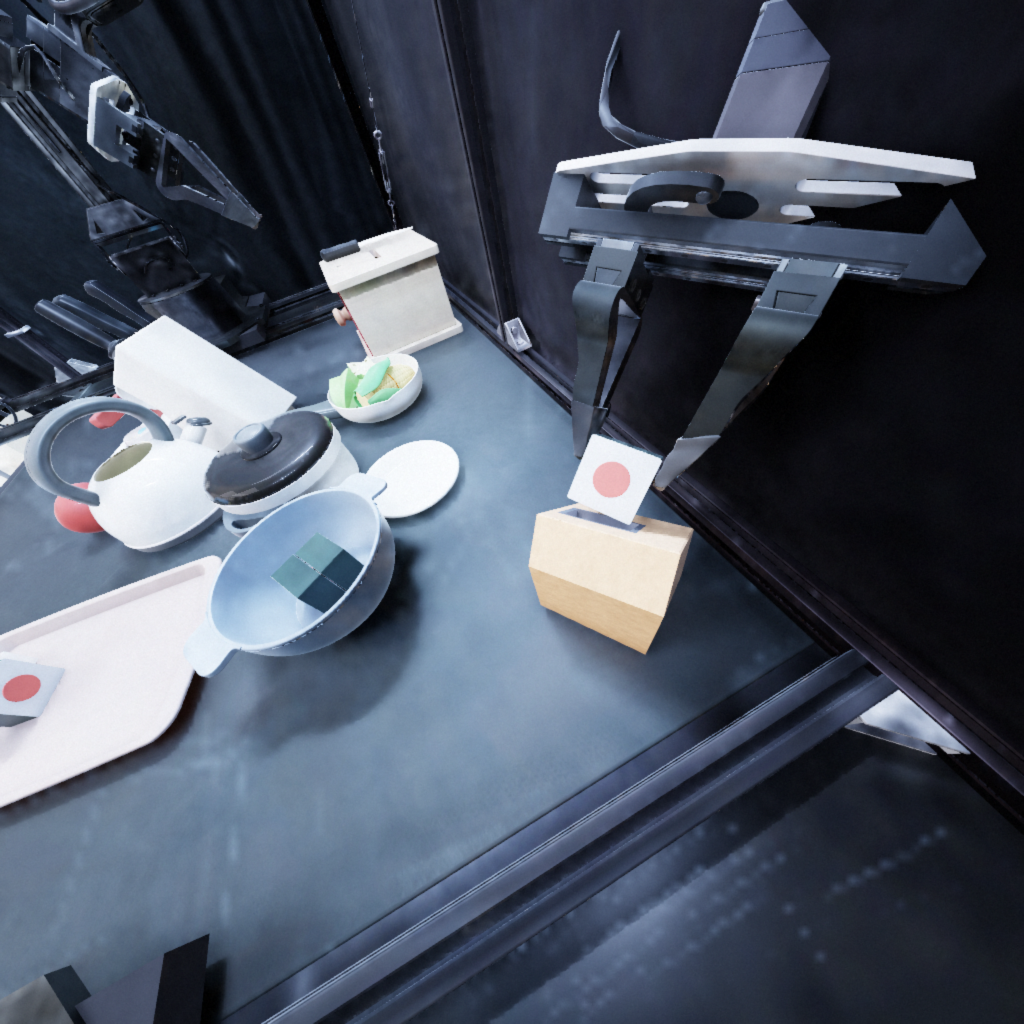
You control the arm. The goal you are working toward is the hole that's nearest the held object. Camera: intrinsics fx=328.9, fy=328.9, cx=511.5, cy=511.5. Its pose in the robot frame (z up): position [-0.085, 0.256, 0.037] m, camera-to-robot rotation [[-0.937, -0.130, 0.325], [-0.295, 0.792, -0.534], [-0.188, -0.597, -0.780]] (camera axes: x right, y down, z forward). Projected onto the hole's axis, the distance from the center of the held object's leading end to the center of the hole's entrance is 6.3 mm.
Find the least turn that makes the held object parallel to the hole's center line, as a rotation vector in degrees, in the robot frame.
[4, 9, 8]
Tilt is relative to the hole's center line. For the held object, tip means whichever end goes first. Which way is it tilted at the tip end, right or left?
left
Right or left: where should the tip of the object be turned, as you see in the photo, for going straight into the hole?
right
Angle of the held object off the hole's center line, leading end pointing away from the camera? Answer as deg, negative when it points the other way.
5
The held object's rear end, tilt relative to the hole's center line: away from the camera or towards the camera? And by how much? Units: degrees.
towards, 5 degrees
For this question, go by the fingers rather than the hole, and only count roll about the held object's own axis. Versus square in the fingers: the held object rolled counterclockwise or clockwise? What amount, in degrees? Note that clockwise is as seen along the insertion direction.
counterclockwise, 5 degrees
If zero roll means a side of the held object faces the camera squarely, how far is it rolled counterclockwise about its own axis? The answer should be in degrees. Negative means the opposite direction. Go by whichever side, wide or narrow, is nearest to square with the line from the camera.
-6
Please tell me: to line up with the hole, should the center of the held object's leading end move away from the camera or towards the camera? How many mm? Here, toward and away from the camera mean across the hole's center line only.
Unclear from this view: probably between 7.0 mm towards and 5.0 mm away. I'd look again from closer, or from another side.
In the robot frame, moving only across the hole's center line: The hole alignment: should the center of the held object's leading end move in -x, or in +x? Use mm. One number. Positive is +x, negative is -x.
-1.5
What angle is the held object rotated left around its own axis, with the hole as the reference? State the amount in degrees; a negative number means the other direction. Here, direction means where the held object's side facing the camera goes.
-8
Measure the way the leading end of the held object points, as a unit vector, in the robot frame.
[0.28, 0.60, -0.75]
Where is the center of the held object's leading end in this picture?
[600, 507]
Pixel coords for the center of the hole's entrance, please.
[601, 518]
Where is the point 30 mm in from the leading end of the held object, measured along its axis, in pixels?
[623, 455]
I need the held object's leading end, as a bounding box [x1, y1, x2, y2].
[566, 491, 634, 525]
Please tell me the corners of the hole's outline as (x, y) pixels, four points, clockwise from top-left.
[563, 513], [578, 509], [639, 524], [629, 531]
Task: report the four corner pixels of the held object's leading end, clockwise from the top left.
[566, 497], [576, 491], [634, 517], [629, 525]
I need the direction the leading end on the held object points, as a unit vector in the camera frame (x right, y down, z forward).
[-0.30, 0.88, 0.36]
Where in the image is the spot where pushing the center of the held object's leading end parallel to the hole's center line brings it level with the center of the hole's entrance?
[598, 518]
